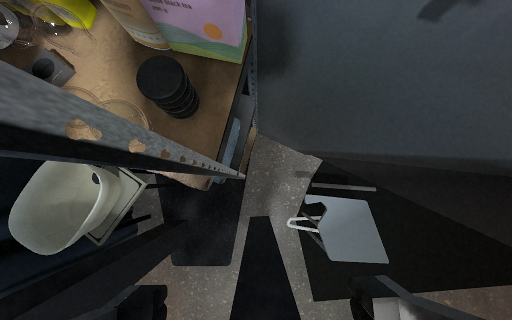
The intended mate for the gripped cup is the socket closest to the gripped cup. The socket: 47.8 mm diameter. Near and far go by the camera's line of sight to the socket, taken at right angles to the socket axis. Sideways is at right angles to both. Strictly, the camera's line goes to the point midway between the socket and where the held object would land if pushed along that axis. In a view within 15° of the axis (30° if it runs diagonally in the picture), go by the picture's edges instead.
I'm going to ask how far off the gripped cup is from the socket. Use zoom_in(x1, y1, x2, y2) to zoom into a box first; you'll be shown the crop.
zoom_in(0, 0, 140, 140)
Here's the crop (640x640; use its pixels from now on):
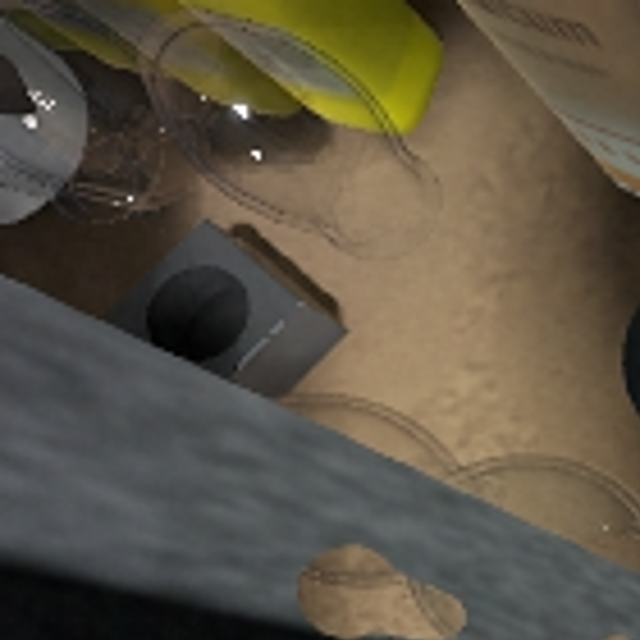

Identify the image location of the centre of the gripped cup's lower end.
(115, 176)

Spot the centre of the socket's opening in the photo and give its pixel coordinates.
(198, 313)

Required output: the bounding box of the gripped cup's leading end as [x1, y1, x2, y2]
[64, 127, 166, 226]

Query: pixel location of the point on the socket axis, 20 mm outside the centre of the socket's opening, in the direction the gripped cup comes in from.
(143, 285)

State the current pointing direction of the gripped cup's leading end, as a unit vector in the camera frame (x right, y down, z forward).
[0.08, 0.16, 0.98]

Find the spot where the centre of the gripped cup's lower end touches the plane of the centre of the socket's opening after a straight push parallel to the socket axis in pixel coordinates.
(260, 264)

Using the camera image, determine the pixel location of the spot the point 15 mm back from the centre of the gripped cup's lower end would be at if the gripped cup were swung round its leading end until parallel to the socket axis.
(64, 145)

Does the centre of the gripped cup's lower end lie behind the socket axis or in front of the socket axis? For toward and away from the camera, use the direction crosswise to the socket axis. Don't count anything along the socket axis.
in front

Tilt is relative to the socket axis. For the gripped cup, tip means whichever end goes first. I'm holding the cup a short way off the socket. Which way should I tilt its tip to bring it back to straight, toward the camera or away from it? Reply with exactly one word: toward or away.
away

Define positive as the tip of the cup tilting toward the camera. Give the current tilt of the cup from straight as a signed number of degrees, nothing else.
5.1

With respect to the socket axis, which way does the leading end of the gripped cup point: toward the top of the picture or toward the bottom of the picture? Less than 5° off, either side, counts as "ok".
ok
